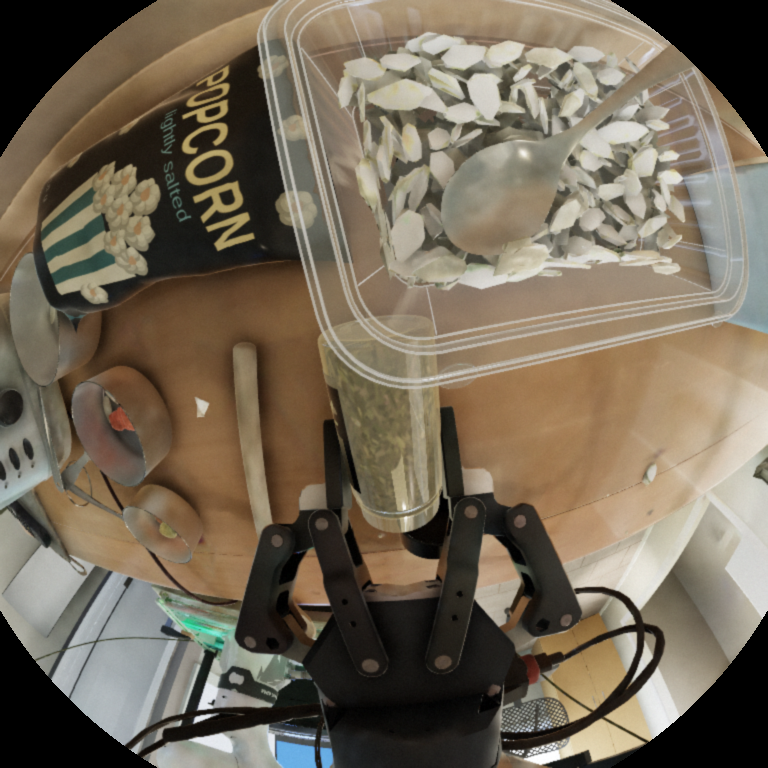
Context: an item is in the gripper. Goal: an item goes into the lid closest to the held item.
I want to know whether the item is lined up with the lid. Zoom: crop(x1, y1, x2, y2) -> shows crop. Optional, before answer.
crop(280, 360, 540, 620)
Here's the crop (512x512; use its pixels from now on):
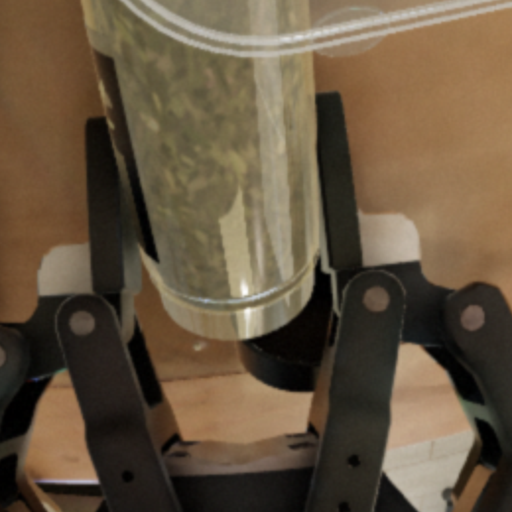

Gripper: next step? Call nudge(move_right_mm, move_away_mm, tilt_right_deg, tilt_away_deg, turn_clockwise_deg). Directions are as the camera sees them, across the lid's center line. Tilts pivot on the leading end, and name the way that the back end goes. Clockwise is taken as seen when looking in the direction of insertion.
nudge(19.0, 6.1, 0, 4, 0)

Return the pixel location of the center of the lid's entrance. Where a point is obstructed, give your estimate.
[312, 303]

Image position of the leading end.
[236, 281]

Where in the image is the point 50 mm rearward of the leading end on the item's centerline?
[211, 106]

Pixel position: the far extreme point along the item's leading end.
[235, 232]

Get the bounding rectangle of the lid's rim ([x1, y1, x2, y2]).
[235, 254, 390, 361]

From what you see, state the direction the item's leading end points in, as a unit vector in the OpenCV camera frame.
[0.13, 0.91, 0.39]

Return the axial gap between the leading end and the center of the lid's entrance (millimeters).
16.1 mm

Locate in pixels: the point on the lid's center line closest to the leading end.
[310, 258]

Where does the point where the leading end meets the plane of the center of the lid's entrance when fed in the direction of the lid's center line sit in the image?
[242, 325]

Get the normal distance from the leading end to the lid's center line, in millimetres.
19.9 mm
